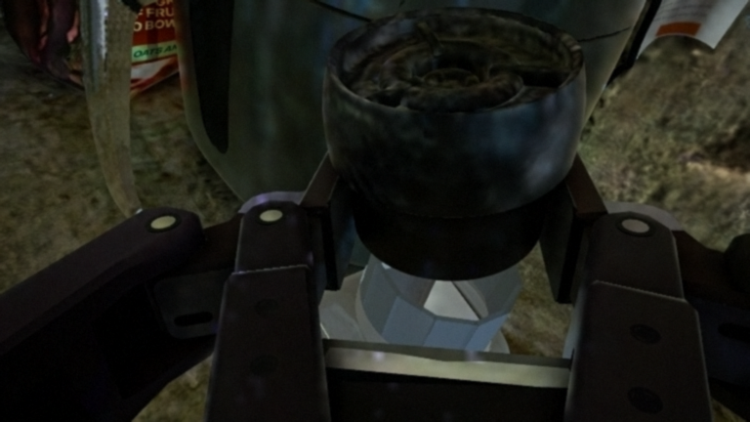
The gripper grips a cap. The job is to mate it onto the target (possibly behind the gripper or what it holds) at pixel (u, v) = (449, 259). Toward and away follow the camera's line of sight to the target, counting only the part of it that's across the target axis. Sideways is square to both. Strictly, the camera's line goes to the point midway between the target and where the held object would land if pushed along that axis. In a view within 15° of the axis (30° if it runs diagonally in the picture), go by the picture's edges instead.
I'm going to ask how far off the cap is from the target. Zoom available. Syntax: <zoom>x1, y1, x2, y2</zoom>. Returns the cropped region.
<zoom>230, 22, 630, 422</zoom>
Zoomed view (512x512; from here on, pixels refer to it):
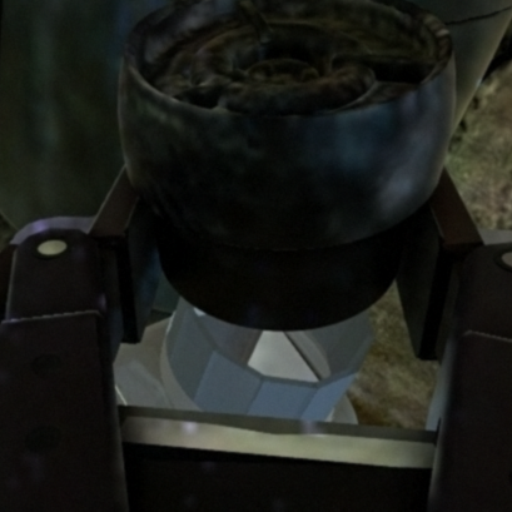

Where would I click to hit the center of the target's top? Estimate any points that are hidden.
(280, 304)

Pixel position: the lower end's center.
(275, 243)

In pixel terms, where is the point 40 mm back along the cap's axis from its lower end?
(283, 49)

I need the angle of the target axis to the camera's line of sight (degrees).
46 degrees

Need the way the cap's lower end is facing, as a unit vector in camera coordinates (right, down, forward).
[0.07, 0.74, 0.66]

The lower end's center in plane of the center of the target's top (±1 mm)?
no

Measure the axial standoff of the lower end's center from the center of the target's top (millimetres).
14 mm

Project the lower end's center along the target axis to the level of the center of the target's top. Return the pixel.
(255, 289)

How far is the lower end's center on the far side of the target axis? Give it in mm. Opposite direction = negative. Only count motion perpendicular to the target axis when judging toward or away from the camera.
1

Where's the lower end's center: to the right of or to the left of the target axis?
left

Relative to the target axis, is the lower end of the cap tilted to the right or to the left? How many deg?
right, 15 degrees

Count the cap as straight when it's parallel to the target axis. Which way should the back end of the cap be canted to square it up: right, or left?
It should be canted right.

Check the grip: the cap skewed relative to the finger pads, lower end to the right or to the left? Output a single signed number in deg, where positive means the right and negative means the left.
0

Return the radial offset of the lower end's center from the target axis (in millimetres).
6 mm
